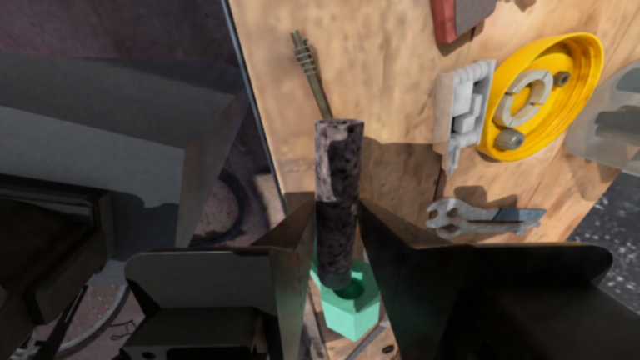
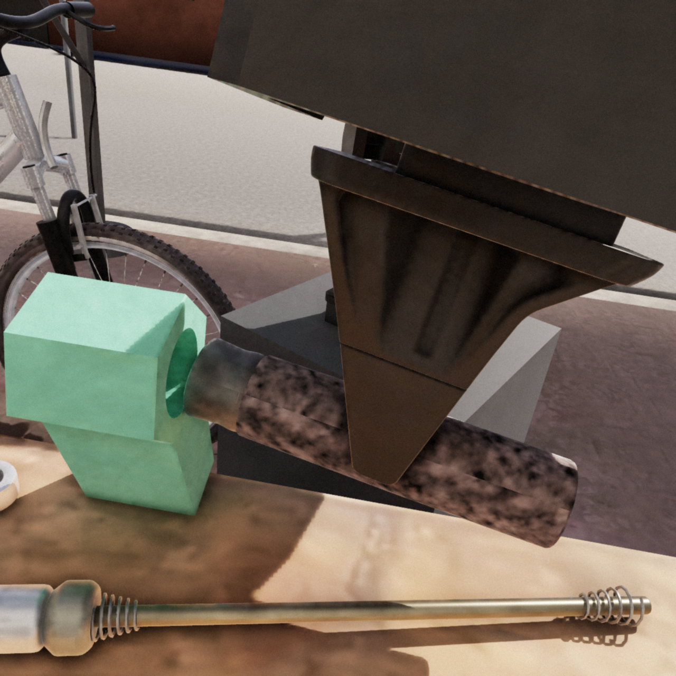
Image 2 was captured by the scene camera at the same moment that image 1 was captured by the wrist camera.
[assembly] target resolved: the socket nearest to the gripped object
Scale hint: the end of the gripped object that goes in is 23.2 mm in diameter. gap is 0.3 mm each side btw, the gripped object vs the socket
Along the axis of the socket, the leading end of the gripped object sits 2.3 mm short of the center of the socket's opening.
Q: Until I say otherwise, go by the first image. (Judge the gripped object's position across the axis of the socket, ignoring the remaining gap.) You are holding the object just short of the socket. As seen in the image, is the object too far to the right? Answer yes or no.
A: No
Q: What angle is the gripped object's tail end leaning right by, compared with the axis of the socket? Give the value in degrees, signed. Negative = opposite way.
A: 6
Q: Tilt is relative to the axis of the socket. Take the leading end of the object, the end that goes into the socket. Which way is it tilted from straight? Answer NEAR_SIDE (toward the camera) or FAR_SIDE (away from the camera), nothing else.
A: NEAR_SIDE
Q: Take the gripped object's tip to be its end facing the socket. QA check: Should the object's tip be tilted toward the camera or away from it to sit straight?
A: The tip should be tilted 8° away from the camera.
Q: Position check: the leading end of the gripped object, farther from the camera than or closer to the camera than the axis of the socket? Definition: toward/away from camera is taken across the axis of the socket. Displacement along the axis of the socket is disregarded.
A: farther
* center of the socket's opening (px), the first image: (347, 280)
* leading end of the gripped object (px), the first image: (334, 275)
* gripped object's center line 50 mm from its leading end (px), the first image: (336, 212)
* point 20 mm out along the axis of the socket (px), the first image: (346, 262)
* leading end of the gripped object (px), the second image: (200, 375)
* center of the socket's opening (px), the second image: (182, 372)
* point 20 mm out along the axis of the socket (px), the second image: (257, 385)
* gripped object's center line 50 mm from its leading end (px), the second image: (372, 438)
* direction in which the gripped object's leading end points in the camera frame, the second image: [-0.94, -0.33, 0.12]
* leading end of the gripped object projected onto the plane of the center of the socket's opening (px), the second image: (192, 374)
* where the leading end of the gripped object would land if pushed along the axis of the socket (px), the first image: (334, 277)
